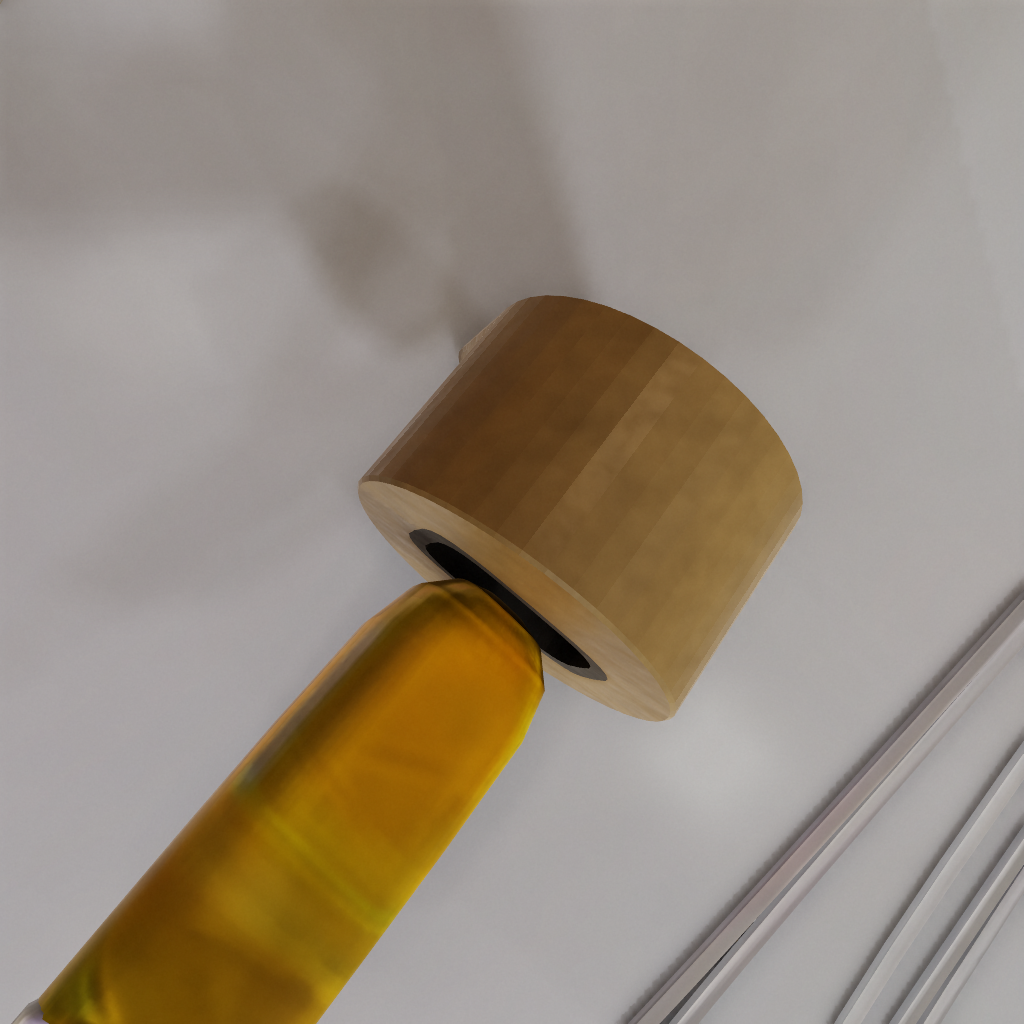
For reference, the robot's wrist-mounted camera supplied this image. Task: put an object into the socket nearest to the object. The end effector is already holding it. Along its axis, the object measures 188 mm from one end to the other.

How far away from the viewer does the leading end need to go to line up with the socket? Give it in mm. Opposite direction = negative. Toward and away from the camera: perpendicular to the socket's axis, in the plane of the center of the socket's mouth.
-0.5

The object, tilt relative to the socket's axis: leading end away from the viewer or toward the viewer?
Away
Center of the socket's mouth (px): [506, 606]
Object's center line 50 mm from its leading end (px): [276, 898]
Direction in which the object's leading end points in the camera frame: [0.57, -0.68, 0.46]
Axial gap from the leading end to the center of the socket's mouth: 0.6 mm
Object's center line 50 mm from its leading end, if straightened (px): [288, 898]
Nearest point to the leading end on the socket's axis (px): [504, 609]
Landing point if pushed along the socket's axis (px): [505, 606]
